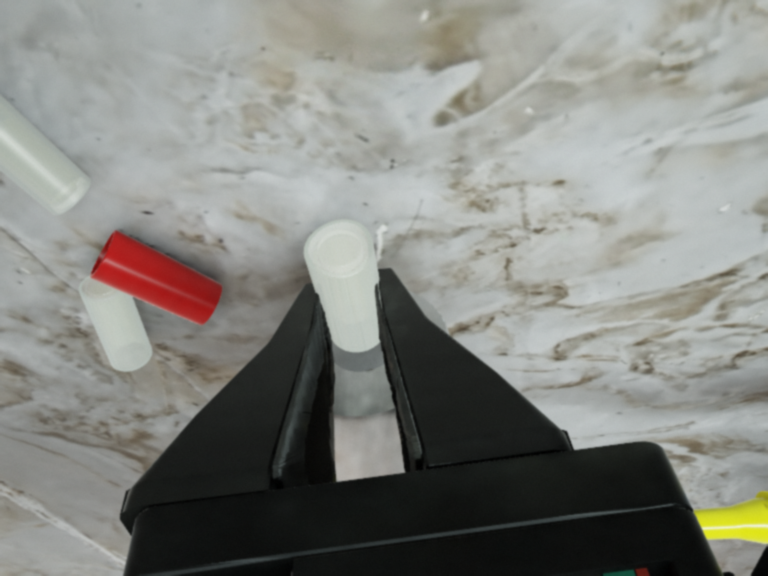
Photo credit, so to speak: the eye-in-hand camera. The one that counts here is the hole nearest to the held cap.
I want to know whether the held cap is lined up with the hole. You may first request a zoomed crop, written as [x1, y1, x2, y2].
[190, 150, 490, 450]
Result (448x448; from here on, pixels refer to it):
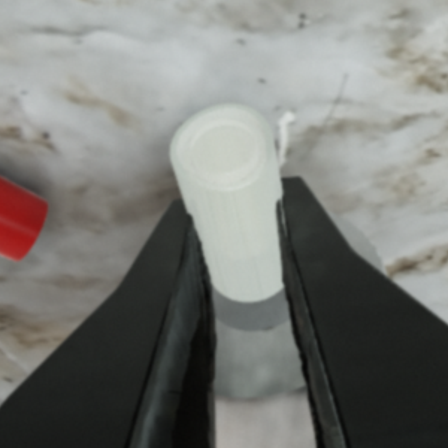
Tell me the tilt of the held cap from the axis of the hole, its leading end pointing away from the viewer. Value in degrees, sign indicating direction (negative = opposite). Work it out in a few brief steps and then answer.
Leading end at (250, 262)
30 mm back along its center line: (228, 169)
If it were straight, that would be at (219, 129)
The difference has a component of 35.5 px toward the viewer
At about 4.38 px/mm, that's 35.5 / 4.38 = 8.1 mm
Its back end leans asin(8.1 / 30) = 16° that way, so its leading end points away from the viewer
=> +16
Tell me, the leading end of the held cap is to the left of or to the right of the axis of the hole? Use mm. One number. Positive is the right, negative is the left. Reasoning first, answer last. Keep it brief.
Leading end at (250, 262), hole at (258, 290)
Gap along the axis ≈ 7.6 mm
Pushed straight in, it lands at (256, 291)
Its miss has a component of 1.5 px to the left
Scale that way ≈ 5.66 px/mm
Offset = 1.5 / 5.66 = 0.3 mm
=> -0.3
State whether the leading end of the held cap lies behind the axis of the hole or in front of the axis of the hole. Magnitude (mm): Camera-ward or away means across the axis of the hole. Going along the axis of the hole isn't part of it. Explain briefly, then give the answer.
Leading end at (250, 262), hole at (258, 290)
Gap along the axis ≈ 7.6 mm
Pushed straight in, it lands at (256, 291)
Its miss has a component of 0.3 px toward the viewer
Scale that way ≈ 4.26 px/mm
Offset = 0.3 / 4.26 = 0.1 mm
=> 0.1 mm in front
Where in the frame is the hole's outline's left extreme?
(208, 302)
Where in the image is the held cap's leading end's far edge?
(241, 225)
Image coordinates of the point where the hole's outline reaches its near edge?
(267, 329)
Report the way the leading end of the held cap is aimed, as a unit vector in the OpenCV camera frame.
[0.07, 0.50, 0.86]
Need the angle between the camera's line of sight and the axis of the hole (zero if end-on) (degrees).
41
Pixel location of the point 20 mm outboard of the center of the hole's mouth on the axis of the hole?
(239, 211)
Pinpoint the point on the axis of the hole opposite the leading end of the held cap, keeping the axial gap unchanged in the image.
(251, 261)
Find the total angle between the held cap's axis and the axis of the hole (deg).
16
